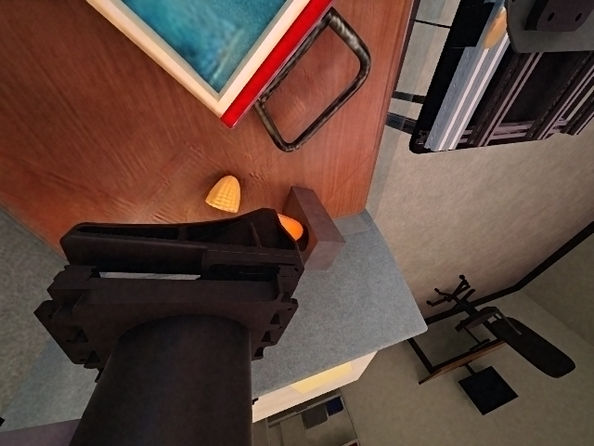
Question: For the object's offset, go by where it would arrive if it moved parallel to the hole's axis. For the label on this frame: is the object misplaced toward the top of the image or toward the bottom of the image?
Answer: Top
